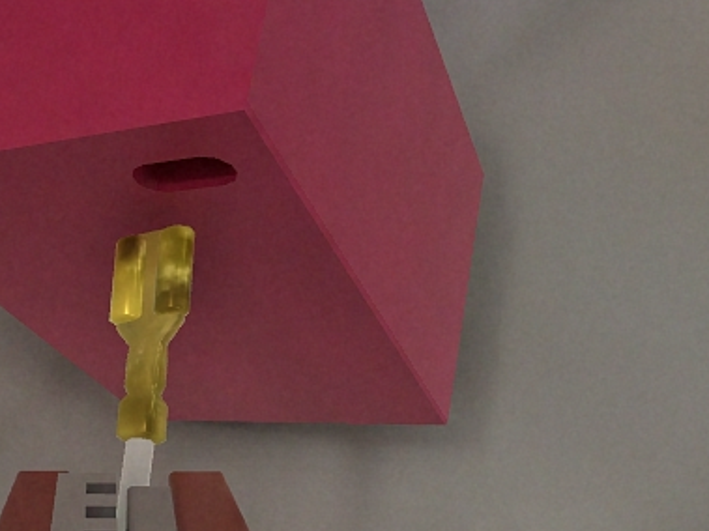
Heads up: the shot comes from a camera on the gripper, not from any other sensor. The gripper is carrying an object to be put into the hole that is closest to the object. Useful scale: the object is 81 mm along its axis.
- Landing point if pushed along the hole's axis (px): (158, 214)
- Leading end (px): (154, 230)
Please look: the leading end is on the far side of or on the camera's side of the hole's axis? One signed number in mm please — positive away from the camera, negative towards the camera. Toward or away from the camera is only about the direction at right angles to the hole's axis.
6.7
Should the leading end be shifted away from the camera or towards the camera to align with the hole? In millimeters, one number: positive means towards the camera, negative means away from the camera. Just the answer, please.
6.7
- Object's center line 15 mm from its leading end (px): (149, 400)
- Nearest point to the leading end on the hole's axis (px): (179, 192)
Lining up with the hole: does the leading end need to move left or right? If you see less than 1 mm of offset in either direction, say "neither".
Right
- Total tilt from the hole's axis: 10 degrees
